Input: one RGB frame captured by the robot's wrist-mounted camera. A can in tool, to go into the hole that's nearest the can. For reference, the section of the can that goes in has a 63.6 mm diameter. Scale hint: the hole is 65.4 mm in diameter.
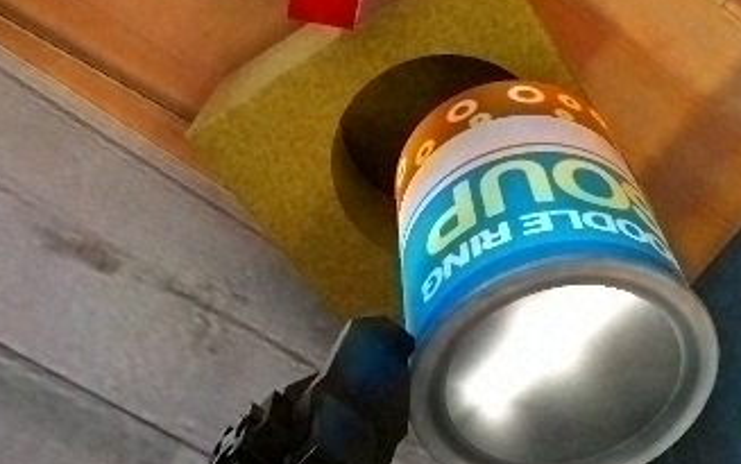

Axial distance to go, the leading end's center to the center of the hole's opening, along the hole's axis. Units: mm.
7.9 mm

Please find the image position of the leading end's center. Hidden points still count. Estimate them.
(508, 181)

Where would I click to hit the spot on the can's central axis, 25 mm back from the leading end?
(523, 232)

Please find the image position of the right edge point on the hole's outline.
(557, 142)

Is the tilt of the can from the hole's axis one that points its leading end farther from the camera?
No

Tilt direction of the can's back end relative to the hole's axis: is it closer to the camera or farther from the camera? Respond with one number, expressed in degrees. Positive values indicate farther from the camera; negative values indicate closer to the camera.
9

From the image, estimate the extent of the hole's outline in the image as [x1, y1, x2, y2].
[331, 54, 558, 264]

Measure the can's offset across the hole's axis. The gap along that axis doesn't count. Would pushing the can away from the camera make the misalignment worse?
Yes

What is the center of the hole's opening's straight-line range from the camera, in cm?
25.8 cm

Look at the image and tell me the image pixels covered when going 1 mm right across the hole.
3.5

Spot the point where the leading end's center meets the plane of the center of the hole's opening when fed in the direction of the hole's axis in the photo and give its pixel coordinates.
(505, 171)

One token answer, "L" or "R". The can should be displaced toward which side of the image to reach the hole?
L

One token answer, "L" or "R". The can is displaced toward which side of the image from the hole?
R

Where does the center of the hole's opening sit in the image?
(446, 164)

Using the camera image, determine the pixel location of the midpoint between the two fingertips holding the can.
(454, 445)
